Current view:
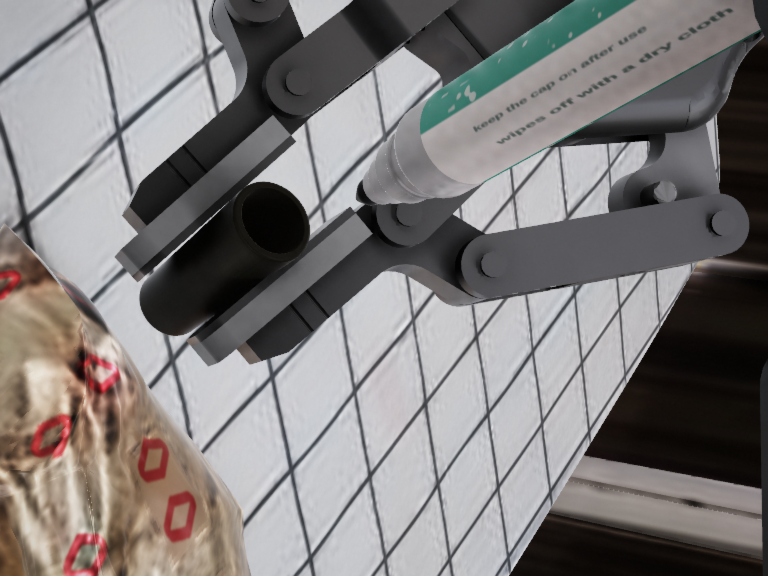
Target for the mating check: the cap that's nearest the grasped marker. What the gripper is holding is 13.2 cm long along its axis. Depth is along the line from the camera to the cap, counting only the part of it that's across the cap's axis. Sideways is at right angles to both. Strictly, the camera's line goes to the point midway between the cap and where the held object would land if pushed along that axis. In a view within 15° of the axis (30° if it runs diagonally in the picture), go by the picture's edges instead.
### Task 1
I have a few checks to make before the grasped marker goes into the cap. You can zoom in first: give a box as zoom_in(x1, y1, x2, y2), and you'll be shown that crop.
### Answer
zoom_in(120, 50, 430, 360)
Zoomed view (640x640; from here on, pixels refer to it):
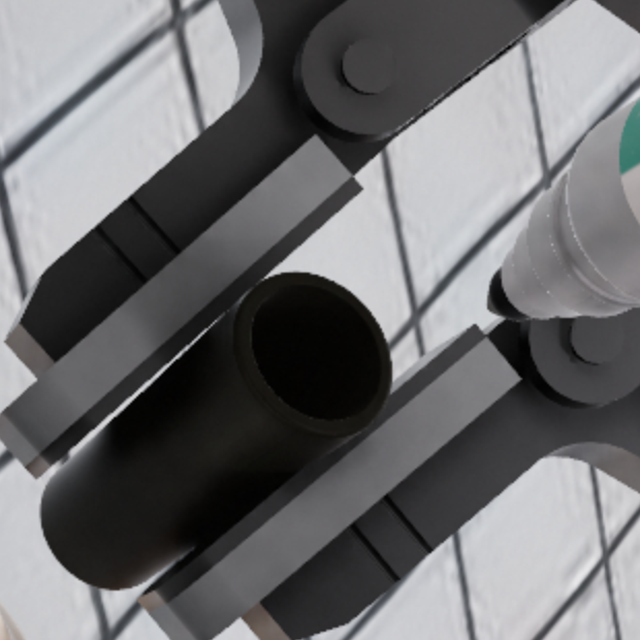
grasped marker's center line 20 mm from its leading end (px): (606, 238)
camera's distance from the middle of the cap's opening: 35.6 cm
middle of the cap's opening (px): (316, 351)
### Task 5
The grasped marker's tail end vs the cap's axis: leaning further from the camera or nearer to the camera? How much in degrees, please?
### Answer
nearer, 10 deg
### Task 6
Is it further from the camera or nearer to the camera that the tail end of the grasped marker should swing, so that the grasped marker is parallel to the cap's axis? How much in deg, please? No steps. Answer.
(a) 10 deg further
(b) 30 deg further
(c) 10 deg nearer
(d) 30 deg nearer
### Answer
a
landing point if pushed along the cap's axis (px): (335, 428)
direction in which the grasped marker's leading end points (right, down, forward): [-0.45, 0.23, 0.86]
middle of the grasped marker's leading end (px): (493, 306)
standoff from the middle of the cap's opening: 27.1 mm
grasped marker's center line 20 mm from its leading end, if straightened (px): (623, 205)
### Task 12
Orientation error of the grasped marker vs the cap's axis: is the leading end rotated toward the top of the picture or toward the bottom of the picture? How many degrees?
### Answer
up, 3 deg
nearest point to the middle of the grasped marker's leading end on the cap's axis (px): (472, 225)
